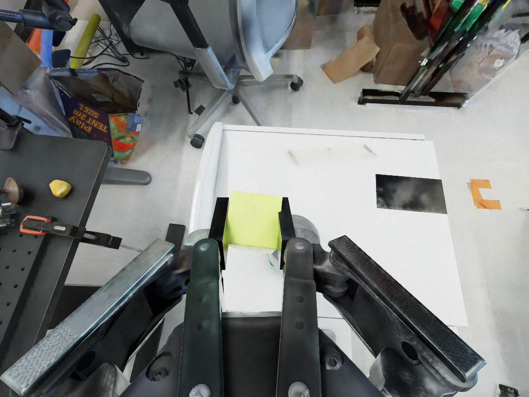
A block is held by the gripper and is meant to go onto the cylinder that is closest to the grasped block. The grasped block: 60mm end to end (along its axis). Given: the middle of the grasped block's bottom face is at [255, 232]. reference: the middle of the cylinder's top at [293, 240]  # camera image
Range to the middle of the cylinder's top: 21.4 cm
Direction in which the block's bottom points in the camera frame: [-0.01, 0.25, 0.97]
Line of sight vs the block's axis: 7.0°
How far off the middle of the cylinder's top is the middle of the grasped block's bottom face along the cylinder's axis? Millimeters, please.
Hard to tell when looking along the axis: about 3 to 25 mm. A side view would help.
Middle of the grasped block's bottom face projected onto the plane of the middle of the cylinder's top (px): [256, 236]
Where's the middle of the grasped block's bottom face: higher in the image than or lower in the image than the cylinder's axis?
Higher
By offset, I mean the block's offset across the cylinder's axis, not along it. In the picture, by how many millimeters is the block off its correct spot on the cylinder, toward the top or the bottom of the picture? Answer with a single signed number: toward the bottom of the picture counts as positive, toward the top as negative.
-4 mm
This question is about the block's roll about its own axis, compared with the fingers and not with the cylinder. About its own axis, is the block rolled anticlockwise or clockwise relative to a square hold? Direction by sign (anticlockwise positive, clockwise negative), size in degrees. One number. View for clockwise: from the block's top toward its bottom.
-7.3
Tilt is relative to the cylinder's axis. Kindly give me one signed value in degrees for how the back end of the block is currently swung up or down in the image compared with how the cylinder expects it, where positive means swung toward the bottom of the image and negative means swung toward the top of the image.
+5.5°
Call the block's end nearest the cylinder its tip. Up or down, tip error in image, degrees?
Up 5.5°
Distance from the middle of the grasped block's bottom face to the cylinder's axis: 31 mm
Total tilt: 5.6°
